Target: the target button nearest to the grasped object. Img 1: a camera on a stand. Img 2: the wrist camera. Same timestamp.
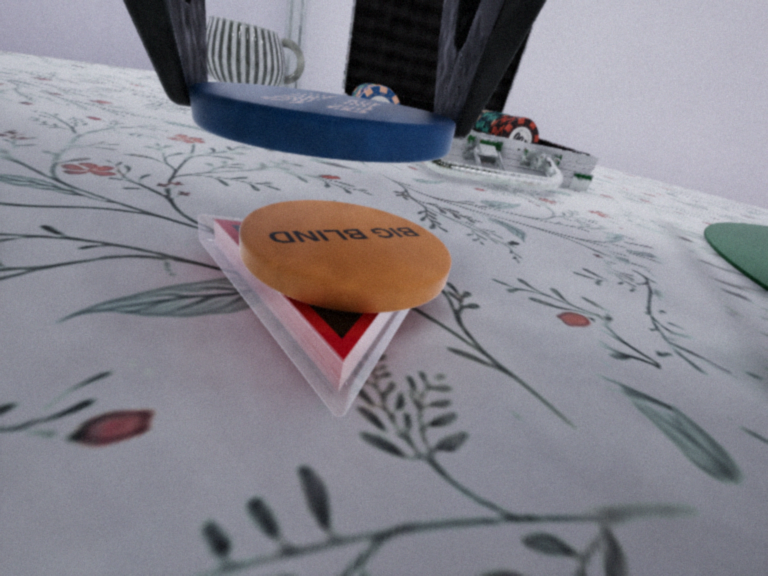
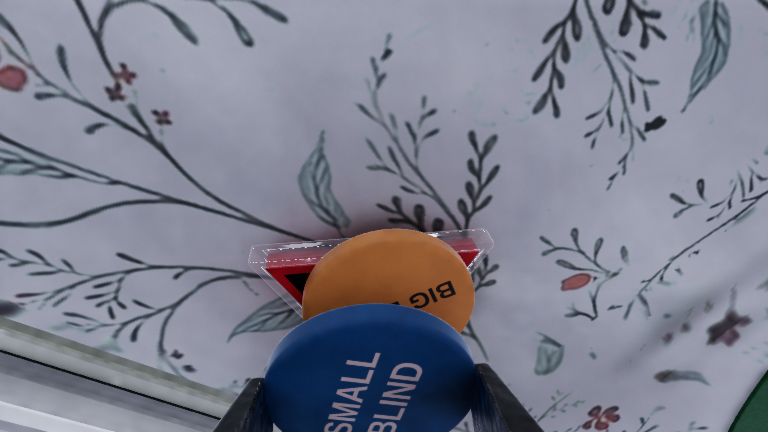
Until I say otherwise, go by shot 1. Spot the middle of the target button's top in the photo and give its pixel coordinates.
(351, 234)
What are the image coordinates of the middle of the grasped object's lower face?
(329, 133)
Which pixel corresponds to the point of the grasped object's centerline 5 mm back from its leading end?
(330, 105)
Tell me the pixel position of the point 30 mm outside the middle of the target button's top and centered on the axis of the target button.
(373, 91)
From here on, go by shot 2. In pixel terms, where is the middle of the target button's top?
(390, 311)
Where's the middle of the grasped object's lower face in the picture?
(371, 377)
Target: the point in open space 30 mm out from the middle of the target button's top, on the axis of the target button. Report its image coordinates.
(408, 406)
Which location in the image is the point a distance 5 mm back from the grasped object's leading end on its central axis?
(372, 396)
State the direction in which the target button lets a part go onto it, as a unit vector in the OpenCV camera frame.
[-0.12, -0.52, 0.84]
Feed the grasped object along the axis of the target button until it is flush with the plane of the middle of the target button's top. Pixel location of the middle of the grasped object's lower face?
(363, 314)
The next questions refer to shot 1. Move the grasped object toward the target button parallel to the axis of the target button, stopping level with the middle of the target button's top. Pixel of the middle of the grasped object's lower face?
(318, 230)
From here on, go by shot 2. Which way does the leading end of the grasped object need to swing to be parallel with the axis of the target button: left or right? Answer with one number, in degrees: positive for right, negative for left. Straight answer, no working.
-4
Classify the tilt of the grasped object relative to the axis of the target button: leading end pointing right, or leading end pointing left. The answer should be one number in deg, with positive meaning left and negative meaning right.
-4
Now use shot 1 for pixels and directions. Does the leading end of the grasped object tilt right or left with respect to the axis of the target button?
Right
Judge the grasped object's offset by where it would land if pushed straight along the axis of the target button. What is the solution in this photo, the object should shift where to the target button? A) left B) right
B
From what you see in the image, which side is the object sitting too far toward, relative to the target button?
The left
